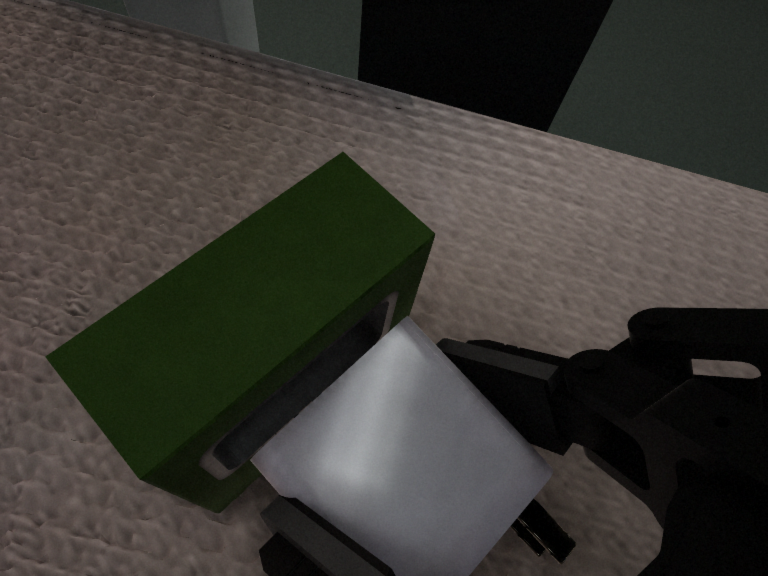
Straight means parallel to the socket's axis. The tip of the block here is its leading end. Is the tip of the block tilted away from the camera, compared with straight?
No
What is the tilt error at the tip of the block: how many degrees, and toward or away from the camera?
8.4° toward the camera
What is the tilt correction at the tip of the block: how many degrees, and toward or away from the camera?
8.4° away from the camera
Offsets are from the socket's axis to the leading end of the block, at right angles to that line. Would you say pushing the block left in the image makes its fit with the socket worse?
No
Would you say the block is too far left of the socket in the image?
No
